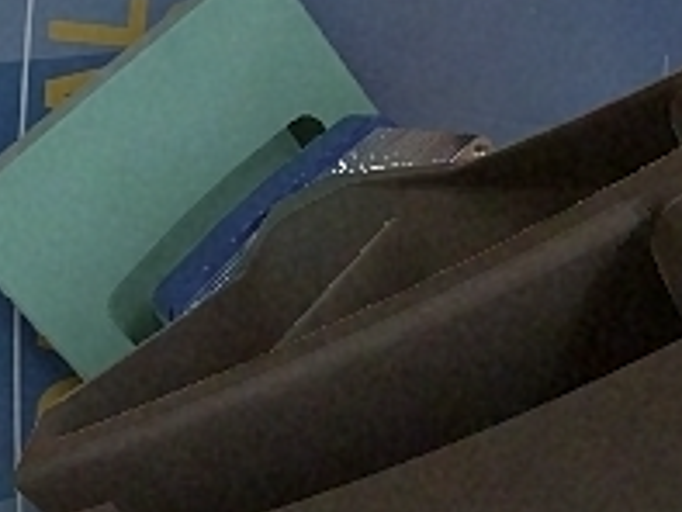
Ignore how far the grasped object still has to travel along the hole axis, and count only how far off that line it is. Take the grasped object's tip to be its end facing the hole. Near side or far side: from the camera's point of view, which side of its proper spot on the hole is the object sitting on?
Far side
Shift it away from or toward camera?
Toward
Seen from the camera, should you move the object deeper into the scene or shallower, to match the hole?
Shallower
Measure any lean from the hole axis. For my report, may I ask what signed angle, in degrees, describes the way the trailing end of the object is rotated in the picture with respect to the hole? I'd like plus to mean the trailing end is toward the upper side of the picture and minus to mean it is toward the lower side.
-4.0°
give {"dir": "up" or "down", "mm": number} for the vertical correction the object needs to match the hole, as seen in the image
{"dir": "down", "mm": 3.1}
